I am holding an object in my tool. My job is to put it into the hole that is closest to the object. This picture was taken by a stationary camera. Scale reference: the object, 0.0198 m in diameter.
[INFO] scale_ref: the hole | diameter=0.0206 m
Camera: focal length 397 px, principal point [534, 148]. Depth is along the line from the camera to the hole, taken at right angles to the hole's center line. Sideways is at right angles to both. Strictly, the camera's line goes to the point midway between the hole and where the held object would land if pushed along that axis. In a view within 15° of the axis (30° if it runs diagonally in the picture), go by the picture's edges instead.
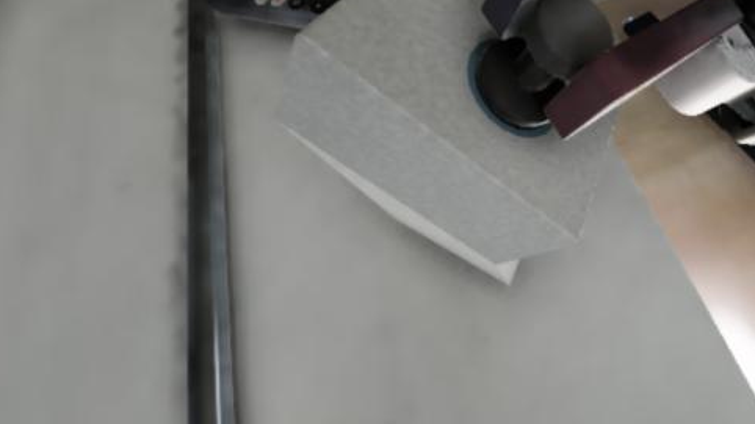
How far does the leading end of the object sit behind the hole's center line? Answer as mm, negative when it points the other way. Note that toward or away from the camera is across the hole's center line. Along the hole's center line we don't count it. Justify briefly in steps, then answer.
Leading end at [519, 84], hole at [517, 86]
Gap along the axis ≈ 1.5 mm
Pushed straight in, it lands at [516, 87]
Its miss has a component of 1.6 px toward the viewer
Scale that way ≈ 3.22 px/mm
Offset = 1.6 / 3.22 = 0.5 mm
=> -0.5
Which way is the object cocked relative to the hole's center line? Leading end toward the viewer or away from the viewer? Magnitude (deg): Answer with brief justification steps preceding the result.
If it were straight, the object would be seen about 47° from end-on
It's seen about 39° from end-on
Its rear end leans 47 - 39 = 8° toward the viewer, so its leading end points away from the viewer
=> 8° away
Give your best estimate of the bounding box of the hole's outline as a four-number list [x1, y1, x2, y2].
[474, 44, 554, 130]
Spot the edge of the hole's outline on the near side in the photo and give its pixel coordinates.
[489, 109]
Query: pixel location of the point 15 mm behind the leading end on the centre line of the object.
[556, 47]
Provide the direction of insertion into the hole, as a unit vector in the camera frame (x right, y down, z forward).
[-0.59, 0.35, 0.73]
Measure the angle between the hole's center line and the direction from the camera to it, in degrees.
46
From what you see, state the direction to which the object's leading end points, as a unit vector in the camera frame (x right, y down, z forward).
[-0.47, 0.31, 0.82]
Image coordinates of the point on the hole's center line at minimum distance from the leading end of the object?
[520, 83]
